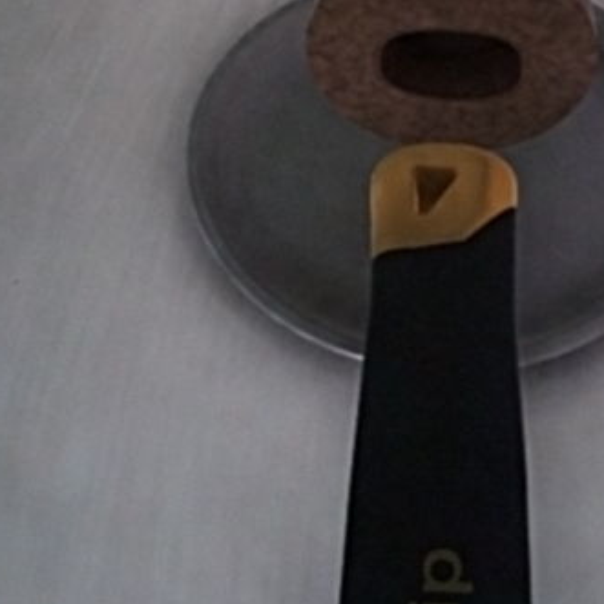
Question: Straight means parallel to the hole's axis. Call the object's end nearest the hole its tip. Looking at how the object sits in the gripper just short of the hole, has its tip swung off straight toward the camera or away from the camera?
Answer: Its tip has swung 6° away from the camera.
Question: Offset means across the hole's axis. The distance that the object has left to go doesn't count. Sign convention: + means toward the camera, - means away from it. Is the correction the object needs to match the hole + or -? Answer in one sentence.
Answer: The correction is +.
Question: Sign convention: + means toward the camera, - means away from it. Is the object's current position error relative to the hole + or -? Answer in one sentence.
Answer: The error is -.
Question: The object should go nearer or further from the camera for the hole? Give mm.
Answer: Nearer, 8 mm.
